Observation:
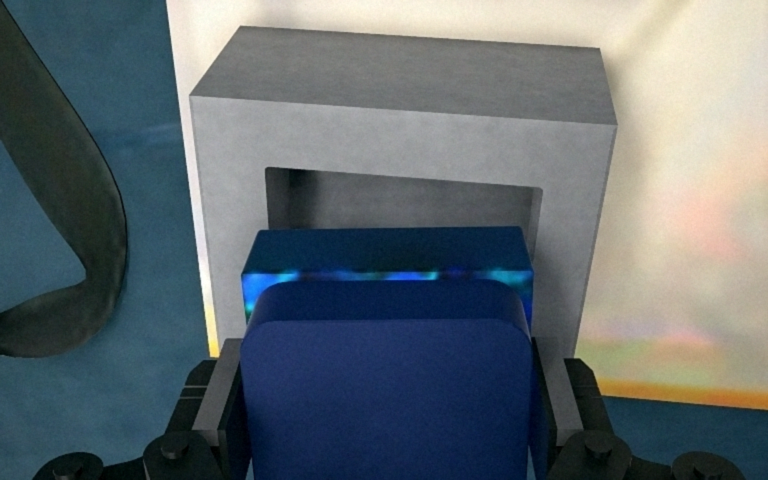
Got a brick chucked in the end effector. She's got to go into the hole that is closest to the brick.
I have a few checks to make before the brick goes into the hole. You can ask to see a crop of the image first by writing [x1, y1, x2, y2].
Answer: [210, 10, 680, 480]
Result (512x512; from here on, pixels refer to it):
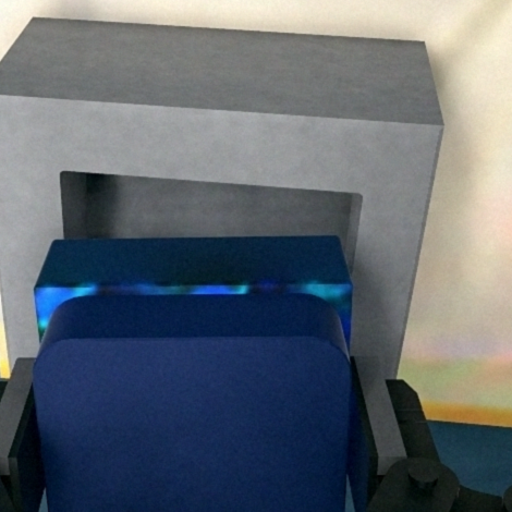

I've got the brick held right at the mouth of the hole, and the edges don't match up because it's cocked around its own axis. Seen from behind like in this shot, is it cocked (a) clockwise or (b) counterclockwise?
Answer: b

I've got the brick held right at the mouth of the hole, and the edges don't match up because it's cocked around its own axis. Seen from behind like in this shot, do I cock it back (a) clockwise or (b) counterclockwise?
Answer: a
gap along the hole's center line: 7.8 mm

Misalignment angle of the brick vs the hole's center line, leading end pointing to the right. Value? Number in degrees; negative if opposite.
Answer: -4

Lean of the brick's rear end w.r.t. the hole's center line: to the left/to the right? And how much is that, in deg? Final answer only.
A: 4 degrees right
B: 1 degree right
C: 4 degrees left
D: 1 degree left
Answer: A
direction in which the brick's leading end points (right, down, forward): [0.03, -0.42, 0.91]
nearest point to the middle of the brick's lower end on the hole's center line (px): x=201, y=324
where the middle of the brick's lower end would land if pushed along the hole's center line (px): x=202, y=338

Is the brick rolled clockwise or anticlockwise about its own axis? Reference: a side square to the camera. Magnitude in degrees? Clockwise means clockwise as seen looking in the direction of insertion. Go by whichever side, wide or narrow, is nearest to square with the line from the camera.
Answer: anticlockwise, 3 degrees
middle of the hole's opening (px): x=204, y=303
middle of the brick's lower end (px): x=198, y=359

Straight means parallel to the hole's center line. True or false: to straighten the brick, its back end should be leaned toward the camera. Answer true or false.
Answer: false

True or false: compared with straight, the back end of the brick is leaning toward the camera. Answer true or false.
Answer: true

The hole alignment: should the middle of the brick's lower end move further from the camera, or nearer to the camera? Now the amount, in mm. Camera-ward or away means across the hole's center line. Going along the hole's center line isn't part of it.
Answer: nearer, 10.4 mm

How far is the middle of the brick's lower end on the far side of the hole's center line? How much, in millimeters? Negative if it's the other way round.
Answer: 10.4
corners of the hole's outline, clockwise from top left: x=59, y=170, x=363, y=193, x=331, y=419, x=74, y=394
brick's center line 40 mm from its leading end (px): x=194, y=467
